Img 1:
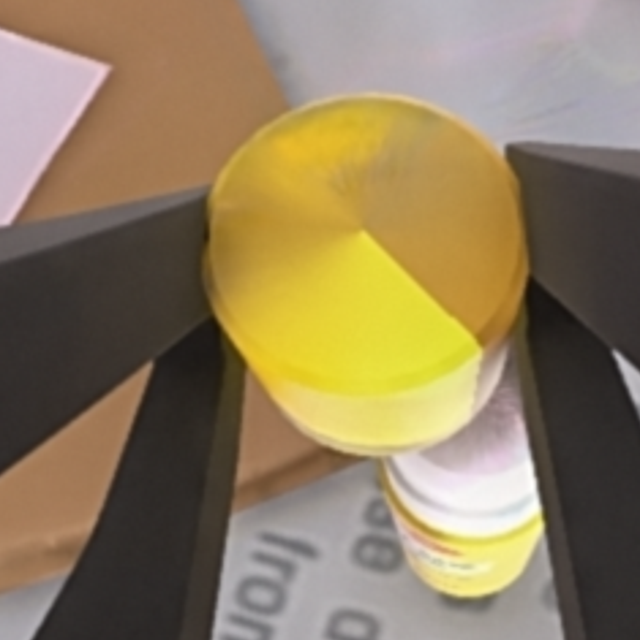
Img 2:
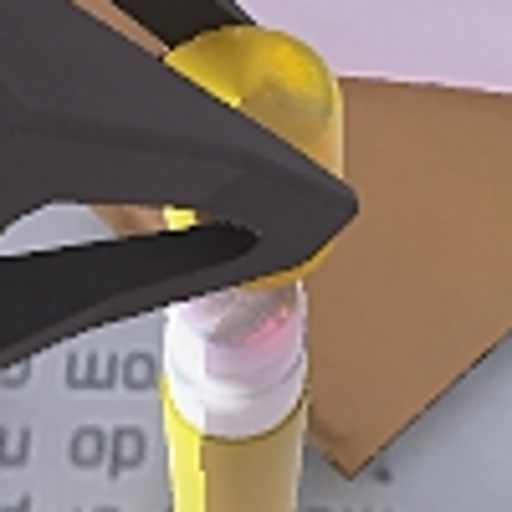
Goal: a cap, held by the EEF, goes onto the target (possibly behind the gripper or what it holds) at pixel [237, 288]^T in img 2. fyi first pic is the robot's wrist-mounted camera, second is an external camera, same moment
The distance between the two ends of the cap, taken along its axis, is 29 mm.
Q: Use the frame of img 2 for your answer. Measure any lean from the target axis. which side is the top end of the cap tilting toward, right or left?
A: left
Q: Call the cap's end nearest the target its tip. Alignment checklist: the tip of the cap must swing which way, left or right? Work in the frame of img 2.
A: left
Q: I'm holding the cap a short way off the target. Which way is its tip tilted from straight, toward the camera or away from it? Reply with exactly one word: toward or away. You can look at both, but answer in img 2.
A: away
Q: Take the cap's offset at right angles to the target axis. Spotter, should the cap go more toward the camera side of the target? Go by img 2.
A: Yes
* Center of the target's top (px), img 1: (477, 390)
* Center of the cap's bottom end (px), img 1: (380, 335)
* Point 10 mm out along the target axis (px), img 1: (478, 358)
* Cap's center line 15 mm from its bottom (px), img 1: (372, 289)
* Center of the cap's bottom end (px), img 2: (254, 213)
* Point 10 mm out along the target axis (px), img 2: (237, 253)
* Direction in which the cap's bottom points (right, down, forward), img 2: [-0.03, 0.50, 0.87]
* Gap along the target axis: 4.0 mm
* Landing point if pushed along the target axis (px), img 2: (254, 228)
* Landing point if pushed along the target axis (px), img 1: (383, 348)
